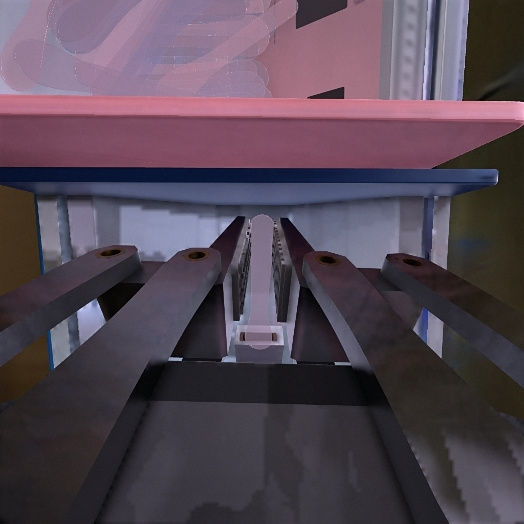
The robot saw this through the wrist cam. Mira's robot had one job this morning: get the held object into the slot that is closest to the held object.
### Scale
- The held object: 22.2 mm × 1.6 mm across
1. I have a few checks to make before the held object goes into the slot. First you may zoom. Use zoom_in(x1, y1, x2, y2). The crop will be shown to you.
zoom_in(200, 270, 330, 400)
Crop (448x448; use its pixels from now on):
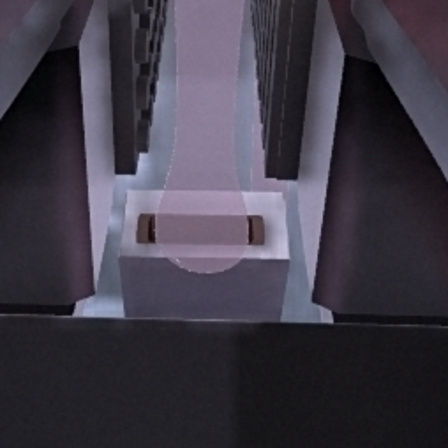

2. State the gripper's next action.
Turn the held object 6 degrees counterclockwise, as seen from its back end. Move the held object 12.4 mm away from the camera. Then push it straight in.
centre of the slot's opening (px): (200,229)
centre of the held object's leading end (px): (200,270)
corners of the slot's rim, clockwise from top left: (149,216), (252,217), (253,242), (147,241)
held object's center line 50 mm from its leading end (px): (204,138)
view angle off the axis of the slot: 33 degrees
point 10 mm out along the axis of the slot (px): (201,206)
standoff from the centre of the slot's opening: 1.4 mm
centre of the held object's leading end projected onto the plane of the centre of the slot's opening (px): (200,273)
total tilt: 1 degree
